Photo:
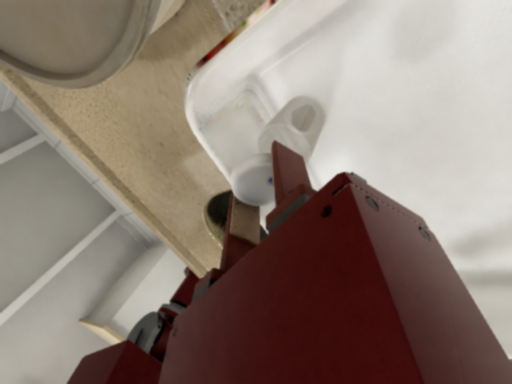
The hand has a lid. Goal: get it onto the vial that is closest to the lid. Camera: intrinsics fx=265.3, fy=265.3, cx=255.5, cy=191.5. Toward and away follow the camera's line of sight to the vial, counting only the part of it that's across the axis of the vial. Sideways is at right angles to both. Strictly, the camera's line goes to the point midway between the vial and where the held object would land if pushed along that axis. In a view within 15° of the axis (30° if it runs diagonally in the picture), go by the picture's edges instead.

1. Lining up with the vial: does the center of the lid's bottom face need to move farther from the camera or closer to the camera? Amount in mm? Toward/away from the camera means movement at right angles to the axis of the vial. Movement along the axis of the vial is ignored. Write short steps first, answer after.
Leading end at (262, 177), vial at (282, 150)
Gap along the axis ≈ 17.4 mm
Pushed straight on, it lands at (270, 163)
Its miss has a component of 17.6 px farther from the camera
Scale that way ≈ 1.08 px/mm
Offset = 17.6 / 1.08 = 16.3 mm
Answer: Closer, 16.3 mm

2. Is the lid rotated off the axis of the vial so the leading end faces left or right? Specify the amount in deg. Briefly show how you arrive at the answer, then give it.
Leading end at (262, 177)
10 mm back along its center line: (263, 187)
If it were straight, that would be at (256, 185)
The difference has a component of 6.8 px right
At about 1.48 px/mm, that's 6.8 / 1.48 = 4.6 mm
Its tail end leans asin(4.6 / 10) = 27° that way, so its leading end points left
Answer: Left, 27 degrees

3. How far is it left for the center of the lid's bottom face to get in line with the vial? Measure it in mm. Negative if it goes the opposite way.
-1.9

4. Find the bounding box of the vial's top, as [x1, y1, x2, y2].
[256, 123, 310, 173]

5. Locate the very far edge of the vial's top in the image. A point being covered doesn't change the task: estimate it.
(271, 167)

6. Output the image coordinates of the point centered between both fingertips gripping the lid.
(264, 177)

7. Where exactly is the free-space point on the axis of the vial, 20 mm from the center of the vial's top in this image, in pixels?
(272, 166)

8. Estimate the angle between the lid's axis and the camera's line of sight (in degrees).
44 degrees
